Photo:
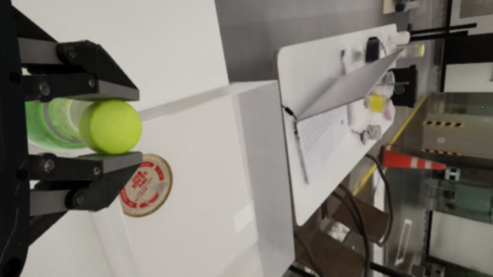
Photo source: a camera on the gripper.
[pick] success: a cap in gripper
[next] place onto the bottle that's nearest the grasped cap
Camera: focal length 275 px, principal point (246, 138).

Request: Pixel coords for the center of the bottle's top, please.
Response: (100, 113)

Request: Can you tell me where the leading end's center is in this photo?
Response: (107, 127)

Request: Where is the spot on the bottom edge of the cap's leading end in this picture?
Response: (104, 154)

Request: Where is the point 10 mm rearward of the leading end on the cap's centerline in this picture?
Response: (116, 127)

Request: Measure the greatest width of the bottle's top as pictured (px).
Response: 46 px

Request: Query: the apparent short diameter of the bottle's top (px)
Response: 43 px

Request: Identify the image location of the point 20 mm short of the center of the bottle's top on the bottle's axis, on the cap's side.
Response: (116, 115)

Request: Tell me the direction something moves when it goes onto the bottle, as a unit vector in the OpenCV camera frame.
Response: [-0.76, -0.11, 0.64]

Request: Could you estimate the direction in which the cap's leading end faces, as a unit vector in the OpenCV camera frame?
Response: [-0.79, -0.01, 0.62]

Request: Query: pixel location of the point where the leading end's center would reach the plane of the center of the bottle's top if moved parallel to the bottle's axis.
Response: (97, 125)

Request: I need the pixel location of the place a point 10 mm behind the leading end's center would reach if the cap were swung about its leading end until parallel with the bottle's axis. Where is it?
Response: (115, 128)

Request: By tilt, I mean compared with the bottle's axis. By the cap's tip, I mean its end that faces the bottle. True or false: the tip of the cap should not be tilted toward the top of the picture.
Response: False

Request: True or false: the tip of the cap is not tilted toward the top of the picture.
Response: True
